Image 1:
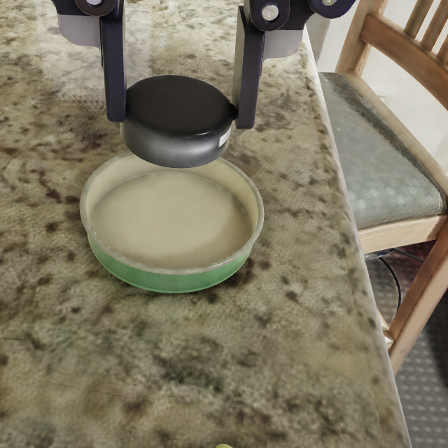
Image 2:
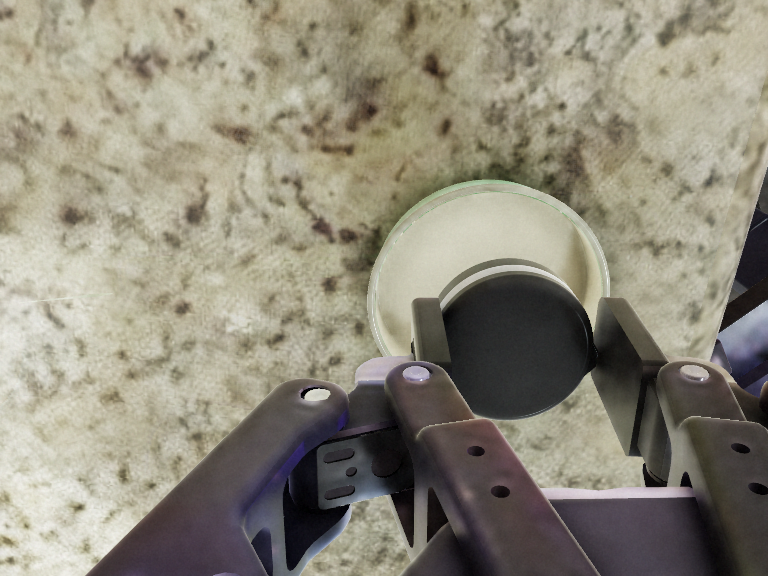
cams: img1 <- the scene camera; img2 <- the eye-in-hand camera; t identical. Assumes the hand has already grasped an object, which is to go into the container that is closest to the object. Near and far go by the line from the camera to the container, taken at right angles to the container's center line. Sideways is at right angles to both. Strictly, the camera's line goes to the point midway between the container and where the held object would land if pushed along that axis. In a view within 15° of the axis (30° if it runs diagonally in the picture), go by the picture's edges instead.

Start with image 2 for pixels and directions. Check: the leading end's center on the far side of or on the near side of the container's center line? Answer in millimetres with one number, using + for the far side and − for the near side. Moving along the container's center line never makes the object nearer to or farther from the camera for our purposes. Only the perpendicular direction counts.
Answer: -5
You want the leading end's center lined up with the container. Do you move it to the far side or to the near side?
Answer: Far side
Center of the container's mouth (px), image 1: (174, 200)
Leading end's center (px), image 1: (175, 134)
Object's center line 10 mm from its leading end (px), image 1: (177, 111)
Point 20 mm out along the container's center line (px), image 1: (177, 162)
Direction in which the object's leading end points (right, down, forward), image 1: [-0.13, 0.70, 0.70]
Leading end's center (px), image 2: (503, 329)
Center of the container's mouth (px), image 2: (488, 304)
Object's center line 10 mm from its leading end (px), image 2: (510, 346)
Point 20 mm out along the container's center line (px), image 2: (499, 332)
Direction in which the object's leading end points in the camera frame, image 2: [-0.02, -0.37, 0.93]
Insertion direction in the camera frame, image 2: [-0.01, -0.38, 0.93]
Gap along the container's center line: 29 mm
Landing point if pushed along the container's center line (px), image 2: (486, 287)
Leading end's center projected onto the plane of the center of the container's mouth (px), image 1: (171, 191)
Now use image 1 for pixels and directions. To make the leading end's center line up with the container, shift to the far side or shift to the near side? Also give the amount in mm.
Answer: 5 mm to the near side
